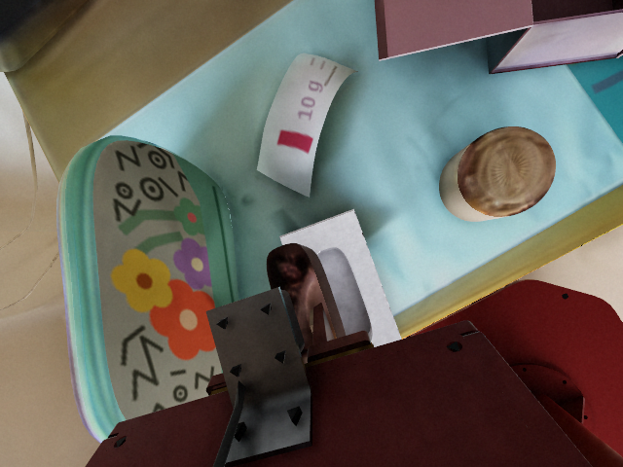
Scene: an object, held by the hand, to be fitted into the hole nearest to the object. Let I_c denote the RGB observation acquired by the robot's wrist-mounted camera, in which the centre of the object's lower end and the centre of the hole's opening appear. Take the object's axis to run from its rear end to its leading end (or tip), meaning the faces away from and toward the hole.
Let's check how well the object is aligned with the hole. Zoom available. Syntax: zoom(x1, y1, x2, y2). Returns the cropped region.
zoom(210, 200, 400, 390)
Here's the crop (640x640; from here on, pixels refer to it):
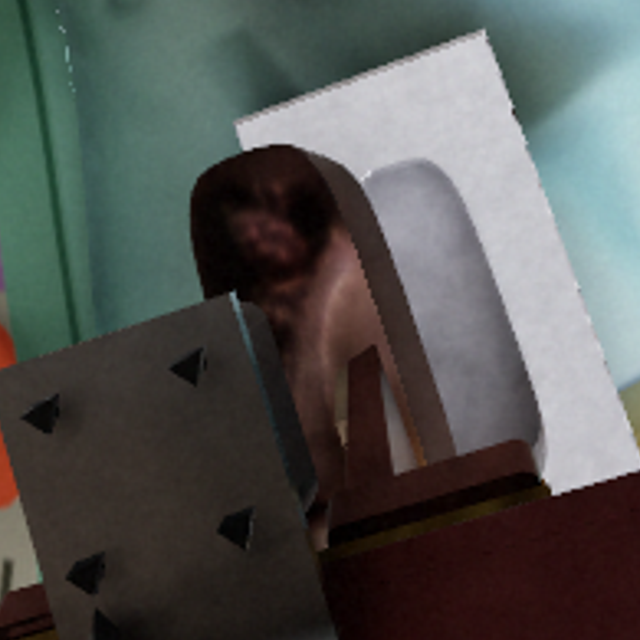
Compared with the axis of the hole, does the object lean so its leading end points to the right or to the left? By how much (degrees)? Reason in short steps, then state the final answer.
Leading end at (353, 352)
30 mm back along its center line: (320, 372)
If it were straight, that would be at (333, 391)
The difference has a component of 13.1 px to the left
At about 5.72 px/mm, that's 13.1 / 5.72 = 2.3 mm
Its rear end leans asin(2.3 / 30) = 4° that way, so its leading end points to the right
Answer: Right, 4 degrees
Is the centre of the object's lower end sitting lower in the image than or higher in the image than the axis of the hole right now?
Higher
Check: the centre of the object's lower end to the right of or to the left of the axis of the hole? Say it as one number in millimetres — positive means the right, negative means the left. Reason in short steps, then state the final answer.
Leading end at (353, 352), hole at (446, 328)
Gap along the axis ≈ 36.3 mm
Pushed straight in, it lands at (370, 318)
Its miss has a component of 76.3 px to the left
Scale that way ≈ 4.26 px/mm
Offset = 76.3 / 4.26 = 17.9 mm
Answer: -17.9
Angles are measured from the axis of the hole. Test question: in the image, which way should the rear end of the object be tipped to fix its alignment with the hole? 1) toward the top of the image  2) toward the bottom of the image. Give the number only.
2
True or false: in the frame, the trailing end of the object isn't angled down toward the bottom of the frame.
True
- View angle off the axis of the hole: 11 degrees
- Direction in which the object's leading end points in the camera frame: [0.20, 0.11, 0.97]
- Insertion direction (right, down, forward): [0.12, 0.01, 0.99]
